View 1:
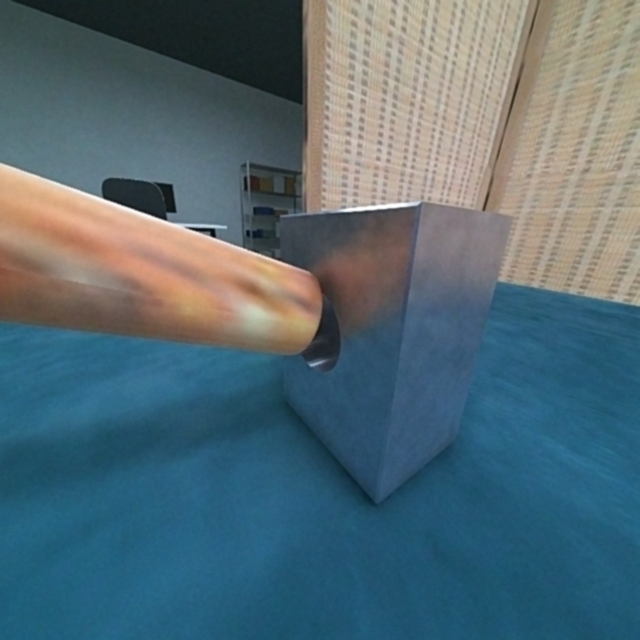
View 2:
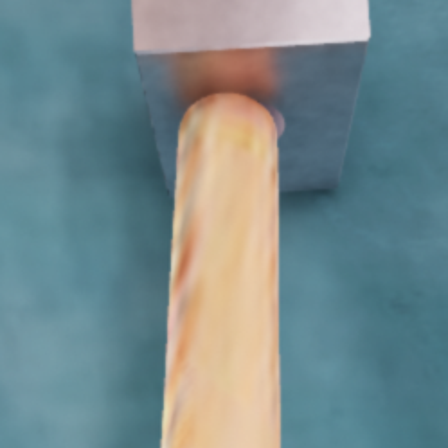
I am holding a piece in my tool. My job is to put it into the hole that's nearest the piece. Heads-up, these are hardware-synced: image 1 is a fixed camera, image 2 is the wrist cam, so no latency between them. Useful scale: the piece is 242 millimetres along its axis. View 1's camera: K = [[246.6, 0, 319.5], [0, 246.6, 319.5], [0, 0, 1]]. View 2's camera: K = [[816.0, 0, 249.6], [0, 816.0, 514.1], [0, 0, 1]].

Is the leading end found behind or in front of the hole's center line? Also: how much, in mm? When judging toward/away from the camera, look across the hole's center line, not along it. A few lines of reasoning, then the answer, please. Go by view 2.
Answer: View 2: leading end at [228, 132], hole at [233, 128]
View 1: leading end at [298, 314], hole at [312, 330]
Let g be the gap along the axis, d the offset away from view 2's camera, and s the offset to the right in view 2
s ≈ -1.7 mm
In view 2 it looks 0.9 mm out along the axis: 0.87 g + 0.49 d = 0.9
In view 1 it looks -5.9 mm across the axis (down is positive): 0.9 d + 0.43 s = -5.9
Solving: g = 4.3 mm, d = -5.7 mm
Answer: In front, 5.7 mm
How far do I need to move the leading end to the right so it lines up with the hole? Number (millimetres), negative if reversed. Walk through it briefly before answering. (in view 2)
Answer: Leading end at [228, 132], hole at [233, 128]
Gap along the axis ≈ 4.3 mm
Pushed straight in, it lands at [227, 117]
Its miss has a component of 6.1 px to the left
Scale that way ≈ 3.7 px/mm
Offset = 6.1 / 3.7 = 1.6 mm
Answer: 1.6
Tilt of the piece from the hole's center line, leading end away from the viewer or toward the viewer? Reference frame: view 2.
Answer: Away
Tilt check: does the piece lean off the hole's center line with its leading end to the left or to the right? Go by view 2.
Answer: Right
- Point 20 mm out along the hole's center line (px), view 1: [252, 344]
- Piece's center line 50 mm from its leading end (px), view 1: [75, 262]
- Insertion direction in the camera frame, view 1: [0.82, -0.17, 0.55]
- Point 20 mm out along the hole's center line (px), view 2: [238, 199]
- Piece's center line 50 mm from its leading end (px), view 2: [225, 283]
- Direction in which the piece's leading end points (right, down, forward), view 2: [0.00, -0.92, 0.40]
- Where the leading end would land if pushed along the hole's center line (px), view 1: [310, 311]
